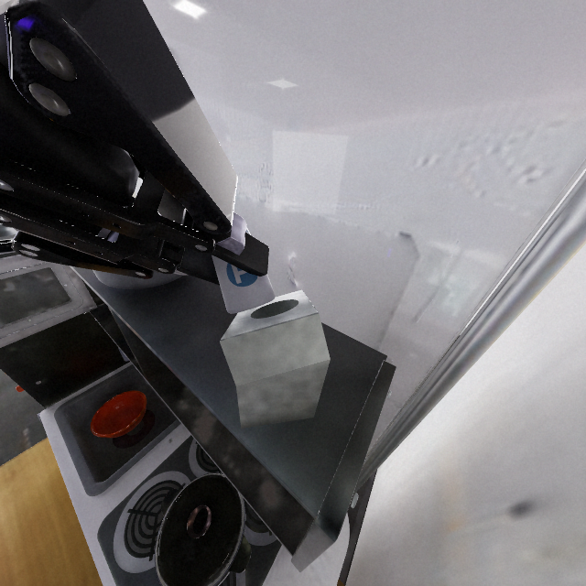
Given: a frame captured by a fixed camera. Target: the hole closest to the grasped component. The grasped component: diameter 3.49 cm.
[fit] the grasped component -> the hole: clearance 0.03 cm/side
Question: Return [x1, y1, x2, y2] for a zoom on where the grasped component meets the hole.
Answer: [180, 230, 320, 370]
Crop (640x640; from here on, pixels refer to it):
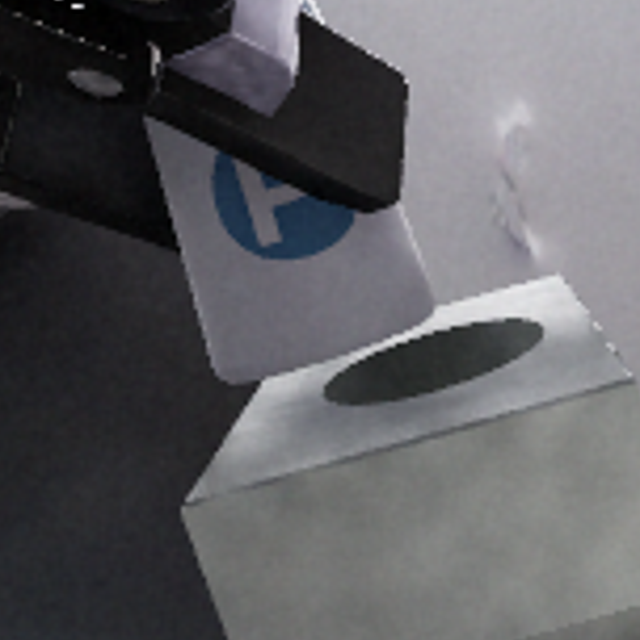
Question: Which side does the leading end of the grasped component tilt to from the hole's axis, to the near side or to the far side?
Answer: near side
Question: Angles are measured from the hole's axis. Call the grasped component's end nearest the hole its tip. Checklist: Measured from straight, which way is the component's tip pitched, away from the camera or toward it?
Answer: The tip is pitched 7° toward the camera.
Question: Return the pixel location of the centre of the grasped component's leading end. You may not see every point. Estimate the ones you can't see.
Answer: [333, 349]
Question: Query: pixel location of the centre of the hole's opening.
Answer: [434, 357]
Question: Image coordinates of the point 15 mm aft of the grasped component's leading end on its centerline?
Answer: [302, 257]
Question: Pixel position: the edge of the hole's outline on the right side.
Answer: [542, 324]
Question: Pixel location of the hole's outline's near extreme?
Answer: [449, 387]
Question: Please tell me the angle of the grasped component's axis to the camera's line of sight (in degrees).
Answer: 85 deg
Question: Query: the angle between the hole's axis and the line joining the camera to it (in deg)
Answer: 75 deg
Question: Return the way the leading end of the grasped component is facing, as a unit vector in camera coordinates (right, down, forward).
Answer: [0.30, 0.95, 0.09]
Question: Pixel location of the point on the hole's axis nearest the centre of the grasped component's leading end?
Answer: [424, 324]
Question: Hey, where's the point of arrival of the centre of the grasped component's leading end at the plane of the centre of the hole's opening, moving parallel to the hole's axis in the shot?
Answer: [344, 382]
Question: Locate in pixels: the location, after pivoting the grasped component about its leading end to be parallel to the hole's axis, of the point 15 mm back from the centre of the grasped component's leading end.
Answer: [304, 257]
